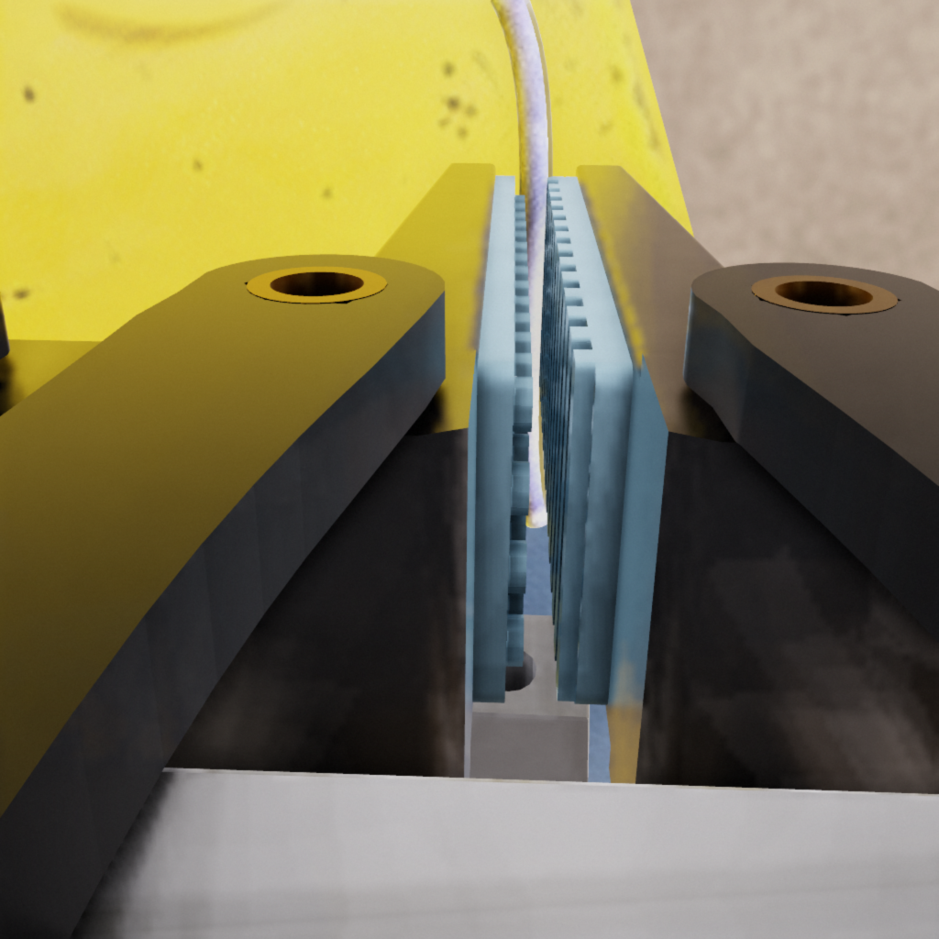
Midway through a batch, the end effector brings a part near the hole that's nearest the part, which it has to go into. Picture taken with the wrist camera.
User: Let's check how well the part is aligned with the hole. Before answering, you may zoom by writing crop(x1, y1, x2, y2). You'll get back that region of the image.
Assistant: crop(230, 240, 800, 810)
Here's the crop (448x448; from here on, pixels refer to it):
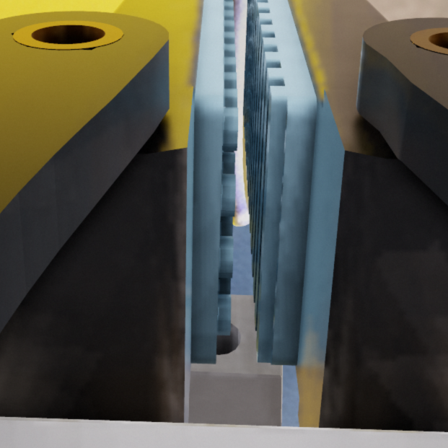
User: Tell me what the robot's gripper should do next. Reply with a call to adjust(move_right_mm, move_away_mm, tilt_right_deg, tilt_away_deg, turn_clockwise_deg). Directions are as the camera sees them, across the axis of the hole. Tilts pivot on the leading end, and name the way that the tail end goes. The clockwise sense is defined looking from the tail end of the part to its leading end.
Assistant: adjust(-4.5, -3.8, -1, -12, 0)
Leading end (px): (240, 223)
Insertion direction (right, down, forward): [0.06, 0.80, 0.60]
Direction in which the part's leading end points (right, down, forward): [0.04, 0.90, 0.42]
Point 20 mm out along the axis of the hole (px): (210, 242)
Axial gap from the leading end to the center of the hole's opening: 20.3 mm
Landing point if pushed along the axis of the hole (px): (243, 319)
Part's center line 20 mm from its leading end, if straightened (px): (237, 109)
